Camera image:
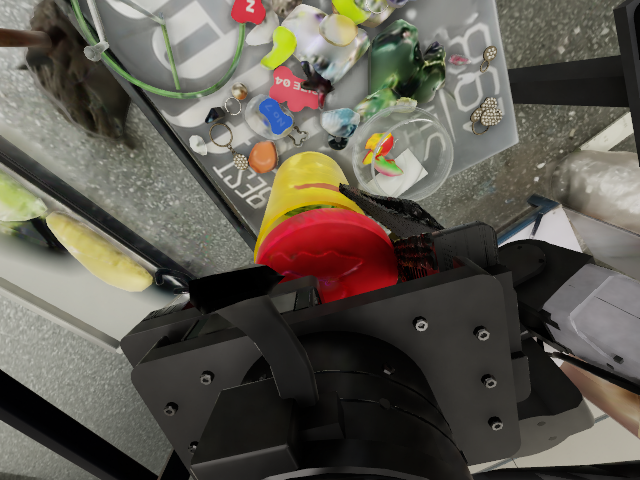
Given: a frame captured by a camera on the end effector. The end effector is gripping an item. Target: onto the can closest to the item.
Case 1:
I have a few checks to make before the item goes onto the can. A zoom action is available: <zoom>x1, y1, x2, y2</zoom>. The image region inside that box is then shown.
<zoom>220, 140, 440, 360</zoom>
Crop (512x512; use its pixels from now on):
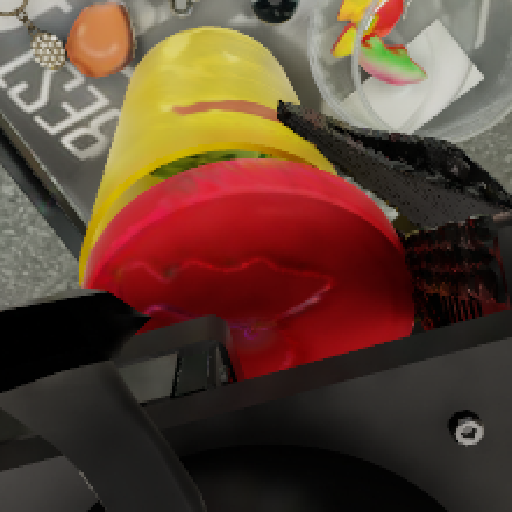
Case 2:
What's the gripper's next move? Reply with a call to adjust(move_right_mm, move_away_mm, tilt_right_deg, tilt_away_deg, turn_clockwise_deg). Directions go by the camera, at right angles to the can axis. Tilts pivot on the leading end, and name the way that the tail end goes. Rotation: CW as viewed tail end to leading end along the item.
adjust(-4.3, -1.5, 0, -8, 0)
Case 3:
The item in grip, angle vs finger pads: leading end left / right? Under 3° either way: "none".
none
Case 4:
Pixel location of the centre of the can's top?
(227, 281)
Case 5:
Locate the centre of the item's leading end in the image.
(245, 300)
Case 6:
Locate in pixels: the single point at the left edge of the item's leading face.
(87, 323)
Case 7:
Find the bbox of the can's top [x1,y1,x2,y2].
[79, 141, 370, 393]
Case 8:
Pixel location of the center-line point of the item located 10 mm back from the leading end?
(249, 325)
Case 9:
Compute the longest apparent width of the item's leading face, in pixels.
323 px
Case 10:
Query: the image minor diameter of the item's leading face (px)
245 px
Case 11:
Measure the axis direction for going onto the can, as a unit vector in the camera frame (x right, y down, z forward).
[-0.08, -0.46, 0.88]
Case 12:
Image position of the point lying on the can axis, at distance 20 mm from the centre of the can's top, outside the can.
(232, 322)
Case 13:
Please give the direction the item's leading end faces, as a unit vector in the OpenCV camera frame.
[-0.09, -0.57, 0.81]
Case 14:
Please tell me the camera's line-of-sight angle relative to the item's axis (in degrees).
42°
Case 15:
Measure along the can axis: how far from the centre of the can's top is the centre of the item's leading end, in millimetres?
9 mm
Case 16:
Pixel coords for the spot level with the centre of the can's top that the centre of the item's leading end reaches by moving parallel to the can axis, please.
(243, 283)
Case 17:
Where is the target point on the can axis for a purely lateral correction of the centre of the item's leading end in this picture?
(229, 298)
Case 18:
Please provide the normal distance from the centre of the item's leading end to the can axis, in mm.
5 mm
